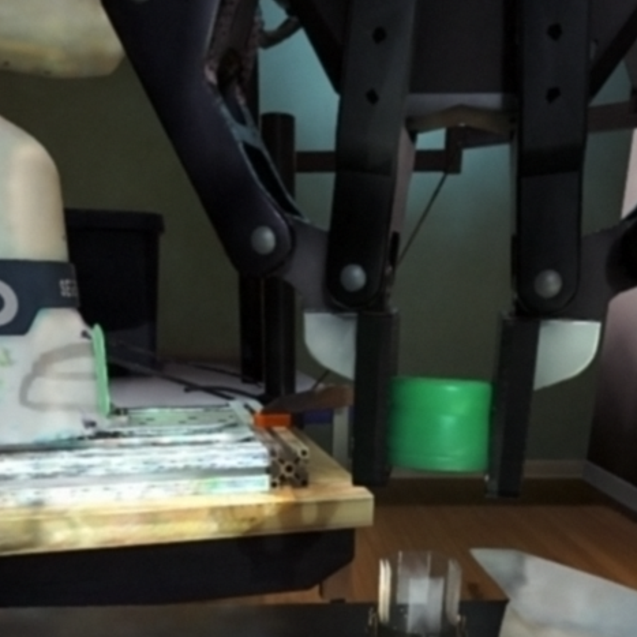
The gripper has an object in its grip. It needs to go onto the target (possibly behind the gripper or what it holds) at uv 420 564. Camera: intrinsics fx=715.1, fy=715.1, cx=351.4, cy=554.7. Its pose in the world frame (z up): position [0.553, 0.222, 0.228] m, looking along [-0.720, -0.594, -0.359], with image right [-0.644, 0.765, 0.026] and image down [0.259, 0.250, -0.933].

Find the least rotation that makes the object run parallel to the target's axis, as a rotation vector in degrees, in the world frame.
[-3, 6, 0]
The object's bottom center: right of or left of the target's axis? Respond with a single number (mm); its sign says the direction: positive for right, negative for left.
+2.1
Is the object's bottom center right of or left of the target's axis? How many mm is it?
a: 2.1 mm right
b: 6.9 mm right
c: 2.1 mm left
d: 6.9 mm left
a
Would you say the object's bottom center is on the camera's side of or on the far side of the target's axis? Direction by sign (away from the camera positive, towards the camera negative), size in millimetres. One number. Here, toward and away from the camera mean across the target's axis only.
-6.3
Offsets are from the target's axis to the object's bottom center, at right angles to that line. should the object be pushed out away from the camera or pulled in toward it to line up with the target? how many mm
pushed out away from the camera, 6.3 mm
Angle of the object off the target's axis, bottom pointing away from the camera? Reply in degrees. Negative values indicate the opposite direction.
-6
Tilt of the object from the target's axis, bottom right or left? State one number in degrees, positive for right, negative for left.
-1
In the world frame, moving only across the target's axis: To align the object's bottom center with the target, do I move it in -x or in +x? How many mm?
-x, 4.1 mm
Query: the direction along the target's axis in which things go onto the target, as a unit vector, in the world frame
[0.00, 0.00, -1.00]
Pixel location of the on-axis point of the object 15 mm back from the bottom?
(441, 396)
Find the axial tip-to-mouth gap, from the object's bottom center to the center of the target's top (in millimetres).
27.2 mm
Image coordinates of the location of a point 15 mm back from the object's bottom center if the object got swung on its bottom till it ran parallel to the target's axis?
(441, 396)
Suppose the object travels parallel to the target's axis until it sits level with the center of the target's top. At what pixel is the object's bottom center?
(428, 574)
